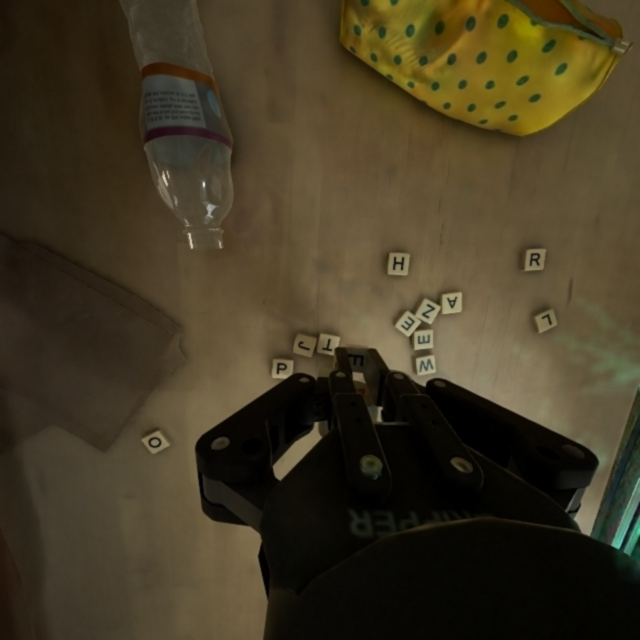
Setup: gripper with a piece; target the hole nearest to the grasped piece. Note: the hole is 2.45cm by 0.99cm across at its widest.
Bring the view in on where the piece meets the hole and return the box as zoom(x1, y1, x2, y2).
zoom(310, 330, 410, 430)
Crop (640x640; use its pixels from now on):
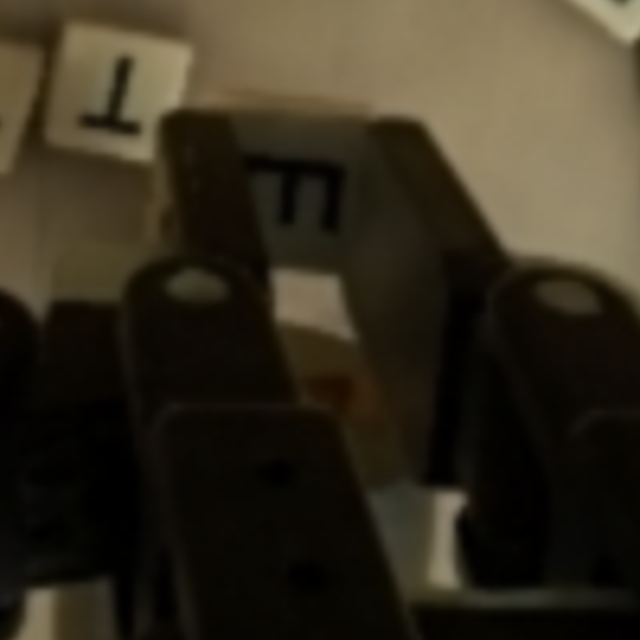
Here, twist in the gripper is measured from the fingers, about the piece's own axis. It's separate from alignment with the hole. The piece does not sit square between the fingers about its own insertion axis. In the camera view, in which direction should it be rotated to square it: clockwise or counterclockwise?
Counterclockwise
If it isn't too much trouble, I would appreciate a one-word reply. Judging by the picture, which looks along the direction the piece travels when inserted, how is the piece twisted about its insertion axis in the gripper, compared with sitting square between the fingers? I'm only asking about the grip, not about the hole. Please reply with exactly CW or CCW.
CW
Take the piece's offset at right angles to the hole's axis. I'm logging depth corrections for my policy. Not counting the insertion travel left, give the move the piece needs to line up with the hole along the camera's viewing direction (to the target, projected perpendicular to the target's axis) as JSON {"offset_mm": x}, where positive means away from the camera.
{"offset_mm": -3.6}
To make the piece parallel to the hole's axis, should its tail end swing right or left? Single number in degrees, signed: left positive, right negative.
+1
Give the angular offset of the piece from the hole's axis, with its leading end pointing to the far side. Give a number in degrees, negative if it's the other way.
+4
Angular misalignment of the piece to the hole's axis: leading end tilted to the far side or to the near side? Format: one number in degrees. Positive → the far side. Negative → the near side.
+4
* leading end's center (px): [276, 264]
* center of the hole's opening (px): [252, 395]
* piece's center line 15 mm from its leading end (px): [289, 136]
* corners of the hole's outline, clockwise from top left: [135, 372], [351, 375], [374, 418], [145, 416]
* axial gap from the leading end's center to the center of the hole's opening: 0.0138 m
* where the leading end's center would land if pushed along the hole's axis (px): [267, 381]
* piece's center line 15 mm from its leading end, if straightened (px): [286, 132]
